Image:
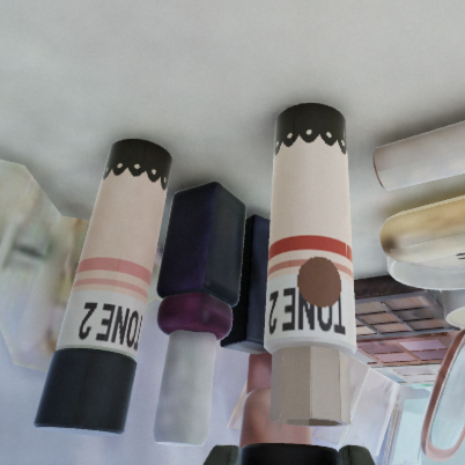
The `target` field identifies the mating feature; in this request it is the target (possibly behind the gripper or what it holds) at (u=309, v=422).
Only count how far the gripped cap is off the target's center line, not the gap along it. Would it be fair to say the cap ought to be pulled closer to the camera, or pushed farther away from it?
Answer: pulled
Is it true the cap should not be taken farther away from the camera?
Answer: Yes
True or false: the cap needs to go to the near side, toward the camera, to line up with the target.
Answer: True
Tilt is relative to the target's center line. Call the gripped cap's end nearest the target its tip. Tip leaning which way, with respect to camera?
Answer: Away from the camera.
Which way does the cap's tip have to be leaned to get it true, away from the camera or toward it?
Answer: Toward
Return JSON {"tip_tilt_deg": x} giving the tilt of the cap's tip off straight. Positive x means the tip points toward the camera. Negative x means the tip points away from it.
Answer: {"tip_tilt_deg": -2}
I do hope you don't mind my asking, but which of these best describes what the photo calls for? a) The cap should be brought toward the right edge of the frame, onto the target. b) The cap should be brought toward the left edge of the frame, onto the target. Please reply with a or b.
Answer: a
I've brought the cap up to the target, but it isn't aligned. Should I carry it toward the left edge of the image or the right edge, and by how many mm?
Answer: The right edge, 4 mm
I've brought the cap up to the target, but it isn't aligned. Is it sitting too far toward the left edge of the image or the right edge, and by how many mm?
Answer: The left edge, 4 mm
